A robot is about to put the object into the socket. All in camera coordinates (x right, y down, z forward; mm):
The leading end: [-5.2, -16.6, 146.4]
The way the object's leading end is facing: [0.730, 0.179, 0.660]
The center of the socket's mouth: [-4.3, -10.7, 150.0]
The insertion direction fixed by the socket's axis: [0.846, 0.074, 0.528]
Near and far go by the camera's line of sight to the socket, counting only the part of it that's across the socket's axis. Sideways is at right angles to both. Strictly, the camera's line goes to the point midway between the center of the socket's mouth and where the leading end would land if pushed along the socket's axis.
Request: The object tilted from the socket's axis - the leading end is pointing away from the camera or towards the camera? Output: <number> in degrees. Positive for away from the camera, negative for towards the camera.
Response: +9
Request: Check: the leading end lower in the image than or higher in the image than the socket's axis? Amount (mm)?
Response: Higher, 5.9 mm
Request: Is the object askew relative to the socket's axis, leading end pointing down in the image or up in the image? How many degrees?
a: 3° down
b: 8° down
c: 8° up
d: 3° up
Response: b
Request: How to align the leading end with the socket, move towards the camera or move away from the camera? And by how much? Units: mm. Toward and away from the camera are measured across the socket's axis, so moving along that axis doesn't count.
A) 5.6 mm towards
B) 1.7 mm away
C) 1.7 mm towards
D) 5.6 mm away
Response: B
